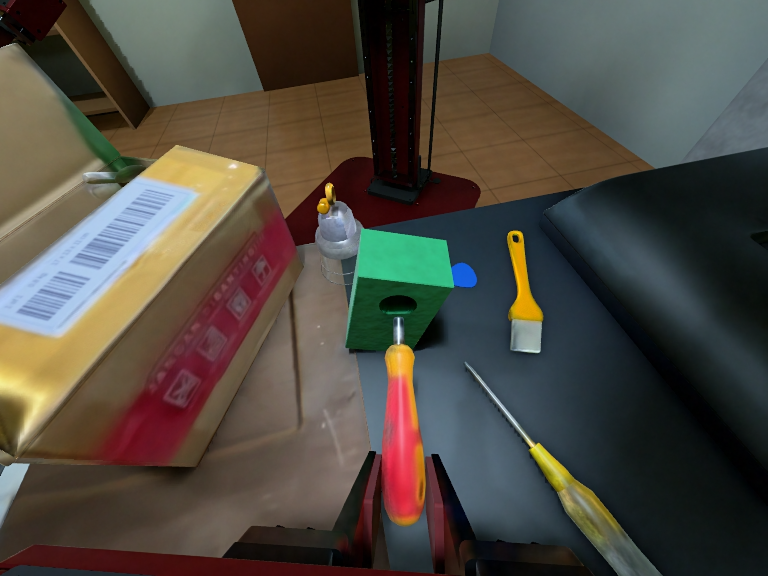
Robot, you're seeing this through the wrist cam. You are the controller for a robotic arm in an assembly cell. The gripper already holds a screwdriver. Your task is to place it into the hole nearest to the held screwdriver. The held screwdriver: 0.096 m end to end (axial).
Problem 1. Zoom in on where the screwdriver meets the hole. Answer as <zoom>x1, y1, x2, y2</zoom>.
<zoom>310, 250, 460, 400</zoom>
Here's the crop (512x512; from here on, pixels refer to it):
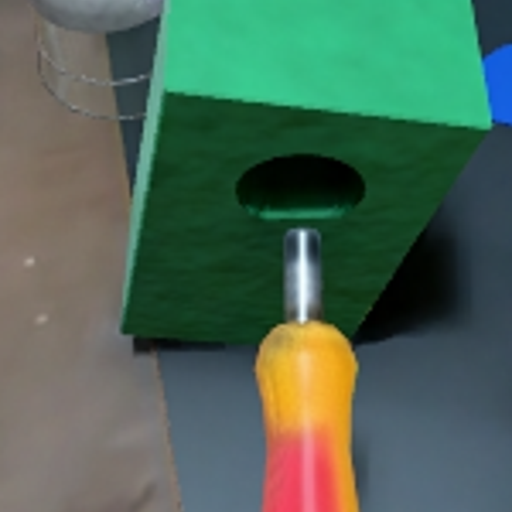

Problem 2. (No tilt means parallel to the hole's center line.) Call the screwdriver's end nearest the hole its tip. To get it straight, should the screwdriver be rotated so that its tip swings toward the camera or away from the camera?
Away from the camera

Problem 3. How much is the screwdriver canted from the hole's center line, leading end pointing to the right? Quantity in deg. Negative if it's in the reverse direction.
0.0

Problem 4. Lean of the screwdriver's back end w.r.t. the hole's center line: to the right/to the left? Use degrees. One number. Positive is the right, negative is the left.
0.0

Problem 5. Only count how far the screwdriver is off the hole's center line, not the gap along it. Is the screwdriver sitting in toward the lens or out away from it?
out

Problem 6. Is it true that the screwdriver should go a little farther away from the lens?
No
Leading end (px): [301, 232]
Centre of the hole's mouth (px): [300, 191]
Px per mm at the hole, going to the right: 5.8
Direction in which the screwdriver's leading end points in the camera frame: [-0.01, -0.92, 0.39]
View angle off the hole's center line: 58.0 deg
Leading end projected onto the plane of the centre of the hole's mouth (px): [300, 197]
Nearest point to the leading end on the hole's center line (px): [301, 226]
